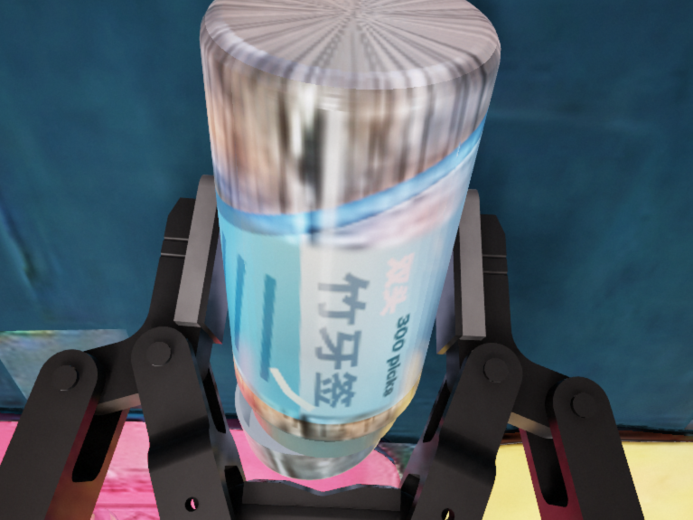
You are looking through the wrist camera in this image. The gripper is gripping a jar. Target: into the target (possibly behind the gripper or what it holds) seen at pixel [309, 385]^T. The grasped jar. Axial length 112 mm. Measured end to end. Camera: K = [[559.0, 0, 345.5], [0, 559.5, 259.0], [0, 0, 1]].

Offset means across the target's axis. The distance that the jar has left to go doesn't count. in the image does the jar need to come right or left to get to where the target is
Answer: left

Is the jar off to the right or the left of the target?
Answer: It's off to the right.

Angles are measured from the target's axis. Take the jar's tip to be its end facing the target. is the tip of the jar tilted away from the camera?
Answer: yes

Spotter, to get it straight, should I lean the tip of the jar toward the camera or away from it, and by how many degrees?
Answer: Toward the camera, 5°

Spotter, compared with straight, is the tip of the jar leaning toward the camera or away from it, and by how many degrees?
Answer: Away from the camera, 5°

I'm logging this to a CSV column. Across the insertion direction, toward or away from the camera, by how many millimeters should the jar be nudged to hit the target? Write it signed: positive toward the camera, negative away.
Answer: -10.0

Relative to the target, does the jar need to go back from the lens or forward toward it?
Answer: Back from the lens, 10.0 mm.

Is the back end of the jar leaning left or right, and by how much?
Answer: Right, 9°

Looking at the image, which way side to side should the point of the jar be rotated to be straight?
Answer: Right
